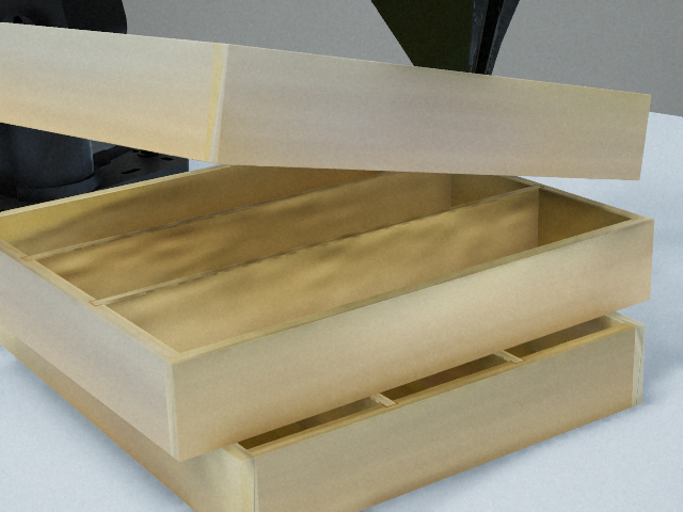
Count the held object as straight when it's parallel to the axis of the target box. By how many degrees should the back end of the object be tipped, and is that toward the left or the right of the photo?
8°, toward the left.
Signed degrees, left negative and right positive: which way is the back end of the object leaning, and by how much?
+8°
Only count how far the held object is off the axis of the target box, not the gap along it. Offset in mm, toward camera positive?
10.6 mm
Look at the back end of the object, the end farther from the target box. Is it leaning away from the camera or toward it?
Away
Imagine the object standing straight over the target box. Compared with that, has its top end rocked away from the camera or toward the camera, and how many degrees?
Away from the camera, 12 degrees.
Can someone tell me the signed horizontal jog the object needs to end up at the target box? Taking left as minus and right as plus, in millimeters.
+4.4 mm
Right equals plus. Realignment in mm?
4.4 mm
